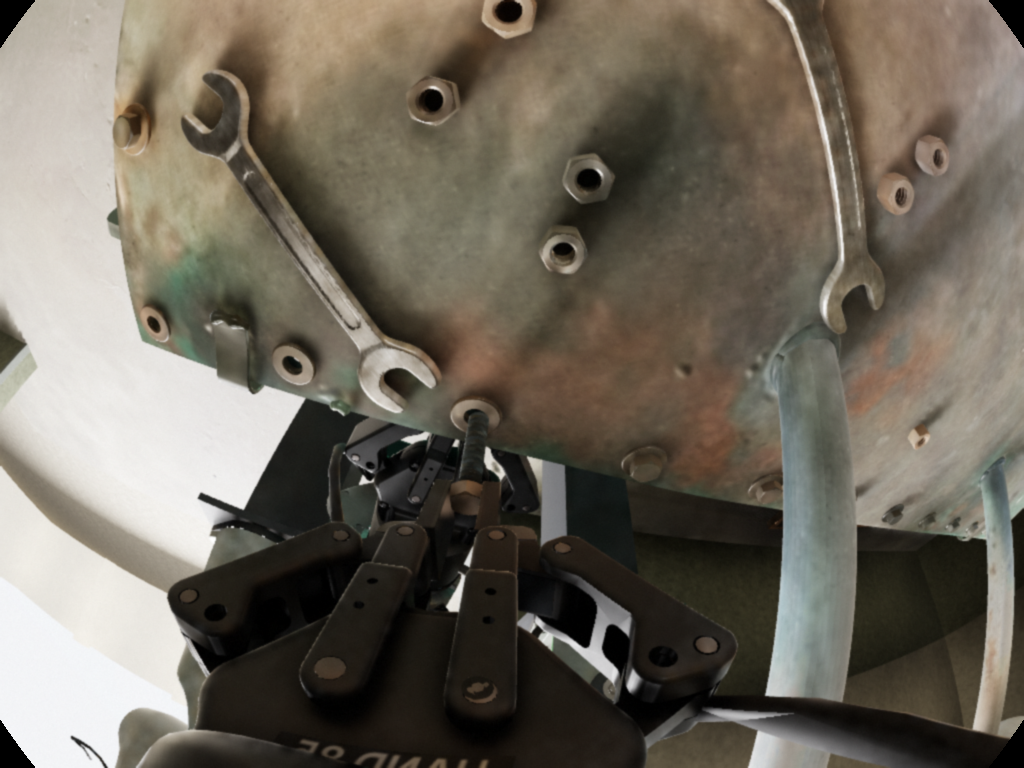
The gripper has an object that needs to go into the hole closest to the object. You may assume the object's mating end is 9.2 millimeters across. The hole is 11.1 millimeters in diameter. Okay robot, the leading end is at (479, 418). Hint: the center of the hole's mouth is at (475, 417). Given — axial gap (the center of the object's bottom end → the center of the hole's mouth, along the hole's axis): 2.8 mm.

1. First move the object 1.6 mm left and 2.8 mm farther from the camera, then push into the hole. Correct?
Yes. It's already straight, so go ahead.

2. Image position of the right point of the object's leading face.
(489, 419)

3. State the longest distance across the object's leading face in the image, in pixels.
20 px

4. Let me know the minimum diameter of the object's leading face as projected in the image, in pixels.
14 px

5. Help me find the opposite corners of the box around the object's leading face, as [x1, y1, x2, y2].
[469, 410, 489, 425]

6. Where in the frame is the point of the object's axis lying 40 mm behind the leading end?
(468, 491)

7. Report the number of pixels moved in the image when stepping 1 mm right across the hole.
2.2

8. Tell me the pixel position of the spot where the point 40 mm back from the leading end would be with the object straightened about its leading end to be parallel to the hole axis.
(466, 490)

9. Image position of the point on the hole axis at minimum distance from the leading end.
(474, 421)

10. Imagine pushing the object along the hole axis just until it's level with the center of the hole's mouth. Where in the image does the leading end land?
(479, 413)
